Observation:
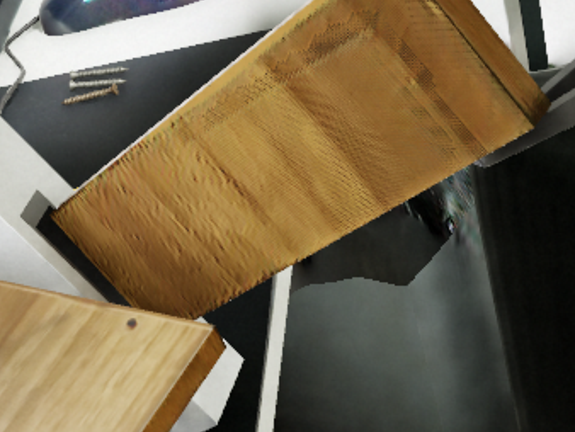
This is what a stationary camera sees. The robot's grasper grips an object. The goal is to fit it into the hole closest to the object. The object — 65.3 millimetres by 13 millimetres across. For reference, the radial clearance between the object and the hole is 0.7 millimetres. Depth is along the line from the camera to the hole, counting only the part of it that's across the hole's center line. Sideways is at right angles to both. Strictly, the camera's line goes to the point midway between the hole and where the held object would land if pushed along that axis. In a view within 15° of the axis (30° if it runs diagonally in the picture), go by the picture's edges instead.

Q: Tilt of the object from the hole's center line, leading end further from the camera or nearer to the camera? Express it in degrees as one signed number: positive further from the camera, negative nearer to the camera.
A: 14
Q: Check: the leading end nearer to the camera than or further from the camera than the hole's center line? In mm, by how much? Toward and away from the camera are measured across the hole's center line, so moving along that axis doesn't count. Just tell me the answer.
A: Further, 2.4 mm
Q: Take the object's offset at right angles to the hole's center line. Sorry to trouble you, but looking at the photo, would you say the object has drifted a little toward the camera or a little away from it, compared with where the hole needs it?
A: away
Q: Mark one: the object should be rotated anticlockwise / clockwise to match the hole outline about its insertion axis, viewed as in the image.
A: anticlockwise
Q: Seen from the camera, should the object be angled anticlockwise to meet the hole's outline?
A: Yes
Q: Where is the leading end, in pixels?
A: (115, 268)
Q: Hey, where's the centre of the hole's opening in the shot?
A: (103, 275)
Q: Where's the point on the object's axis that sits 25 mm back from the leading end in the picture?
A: (146, 246)
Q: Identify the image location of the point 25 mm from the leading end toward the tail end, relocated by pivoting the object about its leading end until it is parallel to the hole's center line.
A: (157, 242)
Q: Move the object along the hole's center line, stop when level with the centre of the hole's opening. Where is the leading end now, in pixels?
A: (106, 273)
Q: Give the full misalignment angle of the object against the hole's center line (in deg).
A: 14°
